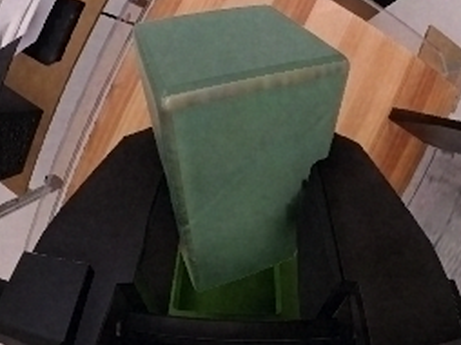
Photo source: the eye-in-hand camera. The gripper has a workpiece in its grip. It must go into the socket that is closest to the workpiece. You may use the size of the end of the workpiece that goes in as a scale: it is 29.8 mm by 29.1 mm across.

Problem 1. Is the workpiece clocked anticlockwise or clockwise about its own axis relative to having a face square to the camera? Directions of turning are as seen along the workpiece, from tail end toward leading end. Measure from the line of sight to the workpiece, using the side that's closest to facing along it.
anticlockwise
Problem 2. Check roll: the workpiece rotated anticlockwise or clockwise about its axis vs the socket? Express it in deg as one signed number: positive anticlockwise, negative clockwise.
23.5
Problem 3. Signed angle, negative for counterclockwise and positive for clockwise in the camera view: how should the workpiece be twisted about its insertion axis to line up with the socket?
23.5°
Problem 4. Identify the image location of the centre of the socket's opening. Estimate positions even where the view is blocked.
(228, 268)
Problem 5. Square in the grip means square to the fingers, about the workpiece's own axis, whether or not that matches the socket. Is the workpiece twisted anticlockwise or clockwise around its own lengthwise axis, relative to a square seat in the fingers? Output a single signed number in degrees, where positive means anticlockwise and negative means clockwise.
24.1
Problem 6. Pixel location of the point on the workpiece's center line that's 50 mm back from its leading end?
(228, 91)
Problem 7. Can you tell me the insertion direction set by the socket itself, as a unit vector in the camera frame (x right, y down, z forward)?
[-0.01, 0.80, 0.59]
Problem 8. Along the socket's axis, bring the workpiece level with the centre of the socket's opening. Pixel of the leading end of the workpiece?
(228, 267)
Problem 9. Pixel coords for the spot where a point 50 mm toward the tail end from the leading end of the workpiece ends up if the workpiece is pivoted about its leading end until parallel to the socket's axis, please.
(234, 85)
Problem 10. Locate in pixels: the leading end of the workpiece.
(229, 236)
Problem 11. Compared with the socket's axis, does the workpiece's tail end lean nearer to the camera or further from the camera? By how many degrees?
nearer, 2.6 degrees
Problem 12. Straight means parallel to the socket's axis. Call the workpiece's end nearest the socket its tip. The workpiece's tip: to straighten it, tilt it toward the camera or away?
Toward, by 2.6°.
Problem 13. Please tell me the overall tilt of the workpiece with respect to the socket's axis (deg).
2.9 degrees
